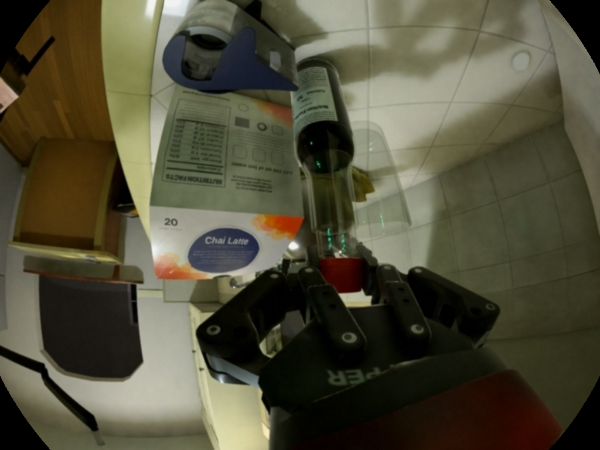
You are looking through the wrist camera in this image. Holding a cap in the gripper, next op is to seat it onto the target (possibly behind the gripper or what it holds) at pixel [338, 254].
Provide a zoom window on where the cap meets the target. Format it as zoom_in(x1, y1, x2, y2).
zoom_in(280, 220, 380, 320)
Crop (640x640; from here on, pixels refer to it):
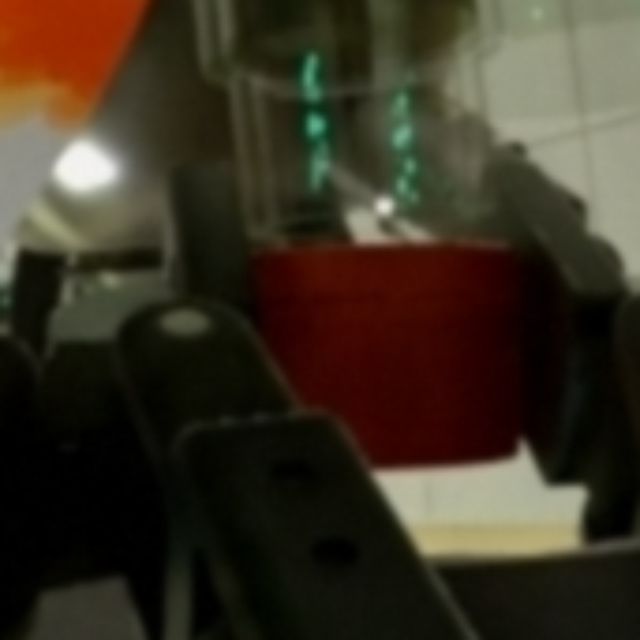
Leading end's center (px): (371, 255)
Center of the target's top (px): (370, 222)
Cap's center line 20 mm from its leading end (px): (375, 440)
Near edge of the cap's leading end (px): (370, 241)
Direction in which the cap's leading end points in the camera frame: [0.00, -0.97, 0.23]
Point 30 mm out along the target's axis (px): (396, 516)
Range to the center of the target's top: 15.1 cm
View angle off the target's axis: 84.0°
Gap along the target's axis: 2.6 mm
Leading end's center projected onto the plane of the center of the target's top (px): (369, 232)
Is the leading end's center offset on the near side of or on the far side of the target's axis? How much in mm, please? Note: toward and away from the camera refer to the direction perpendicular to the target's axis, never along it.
Unclear from this view: somewhere between 2.0 mm to the near side and 13.0 mm to the far side. I'd look again from closer, or from another side.
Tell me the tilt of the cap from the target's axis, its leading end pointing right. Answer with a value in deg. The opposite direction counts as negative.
+3.9
